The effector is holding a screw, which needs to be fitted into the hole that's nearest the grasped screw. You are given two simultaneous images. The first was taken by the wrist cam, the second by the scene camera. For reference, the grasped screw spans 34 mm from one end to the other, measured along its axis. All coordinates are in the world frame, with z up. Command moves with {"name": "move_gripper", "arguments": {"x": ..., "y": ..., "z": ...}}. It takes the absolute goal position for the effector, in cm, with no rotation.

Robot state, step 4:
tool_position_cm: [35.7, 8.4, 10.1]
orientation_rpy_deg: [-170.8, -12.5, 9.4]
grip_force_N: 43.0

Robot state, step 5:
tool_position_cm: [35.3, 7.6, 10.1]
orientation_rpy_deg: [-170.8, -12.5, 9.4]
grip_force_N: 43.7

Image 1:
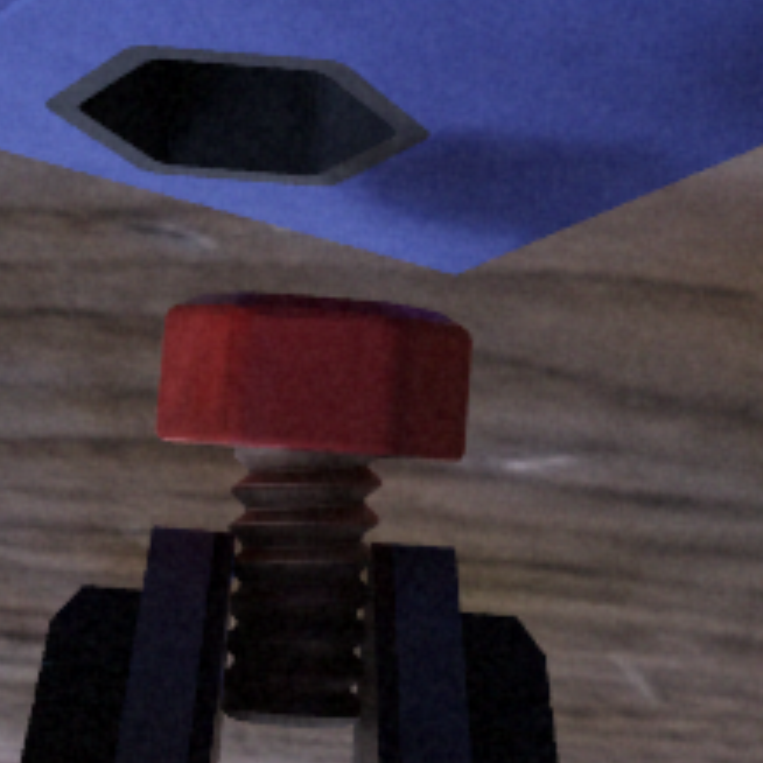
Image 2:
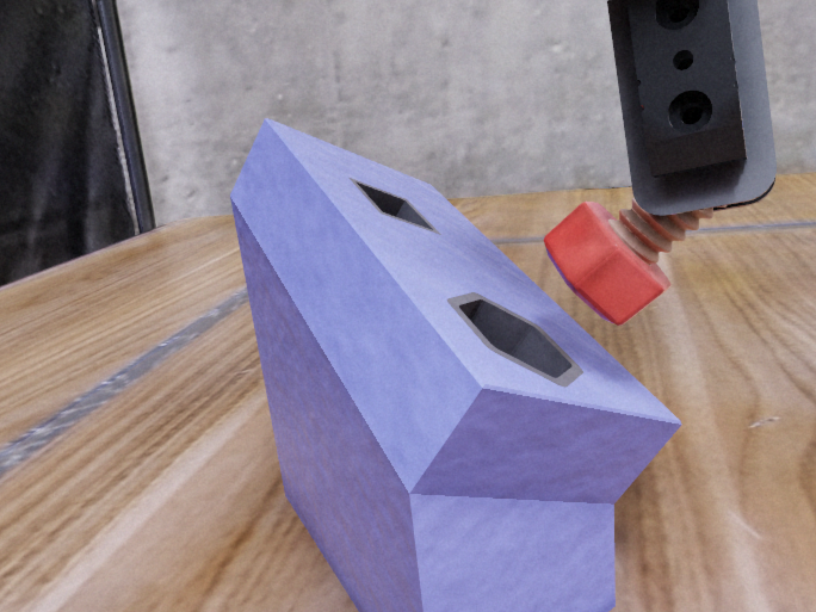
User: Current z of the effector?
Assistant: 10.1
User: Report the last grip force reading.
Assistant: 43.7 N
